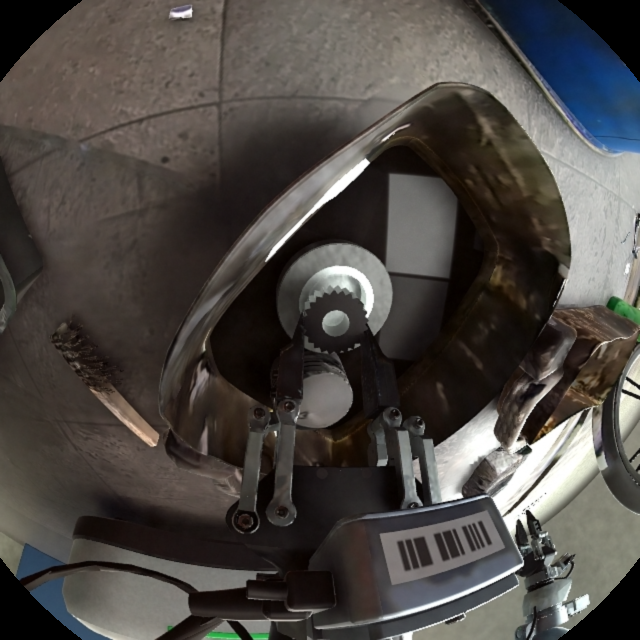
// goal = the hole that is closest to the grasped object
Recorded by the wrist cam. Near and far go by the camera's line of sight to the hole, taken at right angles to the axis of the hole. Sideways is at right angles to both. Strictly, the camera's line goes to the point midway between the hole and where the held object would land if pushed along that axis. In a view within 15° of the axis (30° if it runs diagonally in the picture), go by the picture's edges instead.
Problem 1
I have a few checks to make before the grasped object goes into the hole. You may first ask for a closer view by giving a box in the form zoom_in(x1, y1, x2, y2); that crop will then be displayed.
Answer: zoom_in(260, 230, 400, 370)
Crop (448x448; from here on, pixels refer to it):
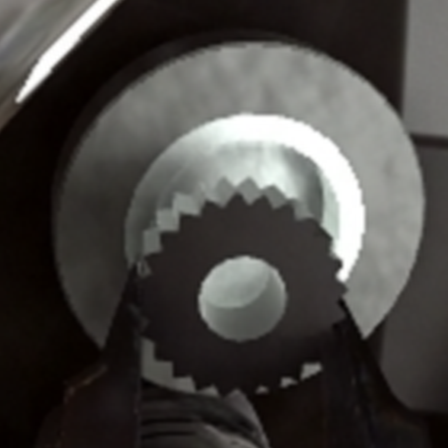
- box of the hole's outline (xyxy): [149, 139, 341, 320]
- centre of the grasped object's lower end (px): (231, 270)
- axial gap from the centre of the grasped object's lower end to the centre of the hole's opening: 15.9 mm
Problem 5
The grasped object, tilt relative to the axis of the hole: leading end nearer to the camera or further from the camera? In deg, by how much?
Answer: 12° further
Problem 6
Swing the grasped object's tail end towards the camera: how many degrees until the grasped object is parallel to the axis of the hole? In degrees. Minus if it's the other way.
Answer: -12
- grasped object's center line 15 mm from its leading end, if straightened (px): (248, 303)
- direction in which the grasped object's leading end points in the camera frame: [-0.06, -0.27, 0.96]
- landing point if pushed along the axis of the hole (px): (215, 240)
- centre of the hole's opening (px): (247, 233)
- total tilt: 12°
